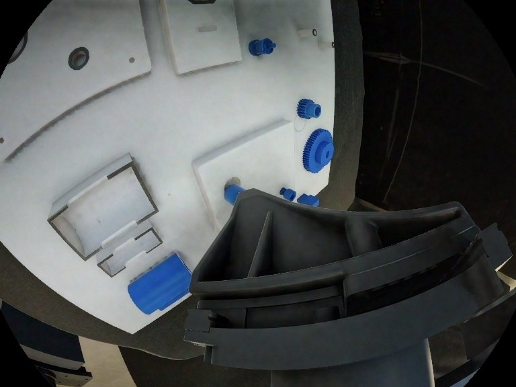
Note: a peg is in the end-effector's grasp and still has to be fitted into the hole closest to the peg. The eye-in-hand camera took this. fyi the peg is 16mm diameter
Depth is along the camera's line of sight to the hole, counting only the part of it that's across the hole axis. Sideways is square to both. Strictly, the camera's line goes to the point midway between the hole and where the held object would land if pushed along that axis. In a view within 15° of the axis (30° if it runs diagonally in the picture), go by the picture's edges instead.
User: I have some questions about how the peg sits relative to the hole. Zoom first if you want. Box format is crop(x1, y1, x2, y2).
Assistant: crop(180, 150, 280, 250)
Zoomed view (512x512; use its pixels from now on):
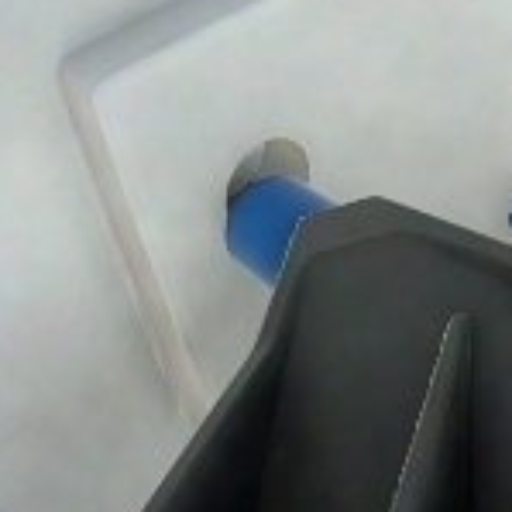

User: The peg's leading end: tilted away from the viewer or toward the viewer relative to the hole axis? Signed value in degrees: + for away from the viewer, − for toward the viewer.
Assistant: 11

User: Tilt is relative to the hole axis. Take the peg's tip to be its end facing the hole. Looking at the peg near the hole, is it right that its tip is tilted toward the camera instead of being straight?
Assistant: No

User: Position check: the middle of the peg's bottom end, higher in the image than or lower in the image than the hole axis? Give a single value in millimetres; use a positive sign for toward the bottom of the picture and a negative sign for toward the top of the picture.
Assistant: 4.8

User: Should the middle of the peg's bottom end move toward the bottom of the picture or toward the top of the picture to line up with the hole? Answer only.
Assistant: up

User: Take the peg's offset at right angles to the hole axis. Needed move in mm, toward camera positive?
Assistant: -5.7 mm

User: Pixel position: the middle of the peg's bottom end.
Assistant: [270, 224]

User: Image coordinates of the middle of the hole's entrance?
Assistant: [269, 186]

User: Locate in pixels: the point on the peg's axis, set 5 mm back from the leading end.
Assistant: [286, 235]

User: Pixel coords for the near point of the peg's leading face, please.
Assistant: [233, 199]

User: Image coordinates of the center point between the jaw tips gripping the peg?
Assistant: [369, 253]

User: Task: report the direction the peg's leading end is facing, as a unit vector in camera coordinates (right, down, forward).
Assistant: [-0.57, -0.33, 0.75]

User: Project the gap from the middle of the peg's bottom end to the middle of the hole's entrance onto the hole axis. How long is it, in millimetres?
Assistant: 10.6 mm

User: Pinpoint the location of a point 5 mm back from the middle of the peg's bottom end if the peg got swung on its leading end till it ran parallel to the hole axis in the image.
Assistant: [289, 238]

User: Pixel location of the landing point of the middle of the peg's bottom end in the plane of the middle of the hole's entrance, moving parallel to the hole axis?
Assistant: [231, 196]
